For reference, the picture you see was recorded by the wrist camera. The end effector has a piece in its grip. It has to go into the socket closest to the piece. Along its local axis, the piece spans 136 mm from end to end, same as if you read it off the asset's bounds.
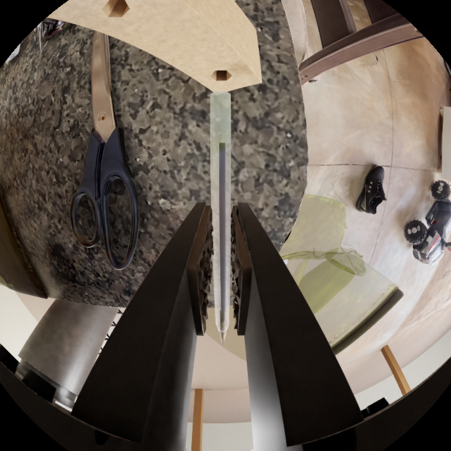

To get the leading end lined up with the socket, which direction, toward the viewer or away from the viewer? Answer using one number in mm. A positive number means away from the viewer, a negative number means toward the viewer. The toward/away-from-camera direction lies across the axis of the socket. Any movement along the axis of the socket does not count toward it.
3.8

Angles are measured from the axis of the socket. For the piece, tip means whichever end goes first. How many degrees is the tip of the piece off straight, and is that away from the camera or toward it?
11°, toward the camera

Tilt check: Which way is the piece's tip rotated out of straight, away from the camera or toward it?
The tip is rotated 11° toward the camera.

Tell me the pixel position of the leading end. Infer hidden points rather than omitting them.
(220, 93)

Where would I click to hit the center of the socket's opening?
(221, 75)

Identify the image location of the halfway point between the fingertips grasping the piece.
(221, 231)

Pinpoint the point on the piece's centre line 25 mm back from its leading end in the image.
(220, 153)

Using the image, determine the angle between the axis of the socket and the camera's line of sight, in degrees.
53°

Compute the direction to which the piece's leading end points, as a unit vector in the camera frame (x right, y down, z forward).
[0.00, -0.94, -0.34]

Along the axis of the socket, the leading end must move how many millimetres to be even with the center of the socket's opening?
12.4 mm

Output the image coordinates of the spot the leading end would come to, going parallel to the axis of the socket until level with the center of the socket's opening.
(220, 70)
